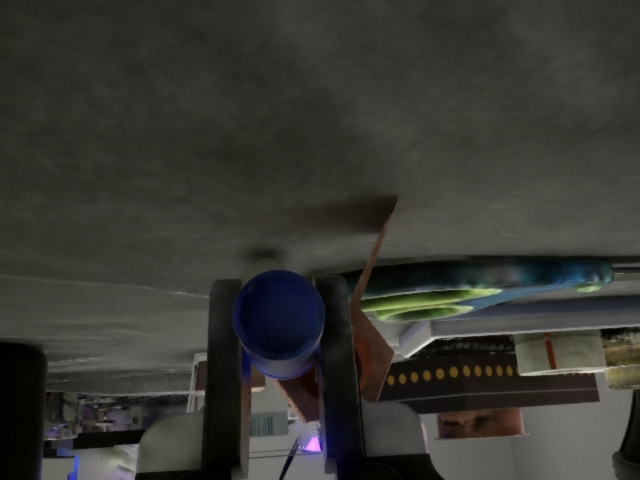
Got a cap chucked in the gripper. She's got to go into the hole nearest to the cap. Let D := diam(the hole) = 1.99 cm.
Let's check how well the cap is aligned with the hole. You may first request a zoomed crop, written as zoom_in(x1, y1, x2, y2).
zoom_in(110, 180, 400, 470)
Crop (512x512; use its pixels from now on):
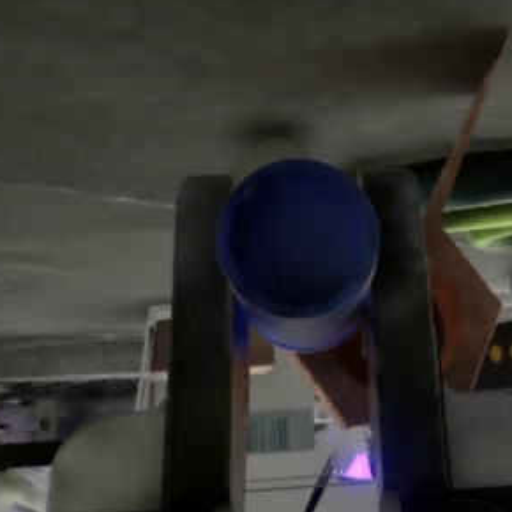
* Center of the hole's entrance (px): (392, 318)
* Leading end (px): (305, 282)
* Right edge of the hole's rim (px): (463, 319)
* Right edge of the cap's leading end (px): (374, 283)
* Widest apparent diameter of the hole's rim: 144 px
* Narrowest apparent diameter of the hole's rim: 140 px
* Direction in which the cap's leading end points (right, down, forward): [-0.04, 0.31, 0.95]
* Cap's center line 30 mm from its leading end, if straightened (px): (305, 246)
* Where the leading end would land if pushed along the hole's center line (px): (305, 285)

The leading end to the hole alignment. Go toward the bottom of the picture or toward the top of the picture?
Down

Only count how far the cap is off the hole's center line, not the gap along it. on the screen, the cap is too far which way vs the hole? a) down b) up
b

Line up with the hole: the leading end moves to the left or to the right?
Right

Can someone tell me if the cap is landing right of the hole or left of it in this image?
It's landing left of it.

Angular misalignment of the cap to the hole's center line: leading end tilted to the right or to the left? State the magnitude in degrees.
Right, 1°

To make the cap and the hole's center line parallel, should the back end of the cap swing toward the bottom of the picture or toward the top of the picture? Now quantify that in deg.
0°
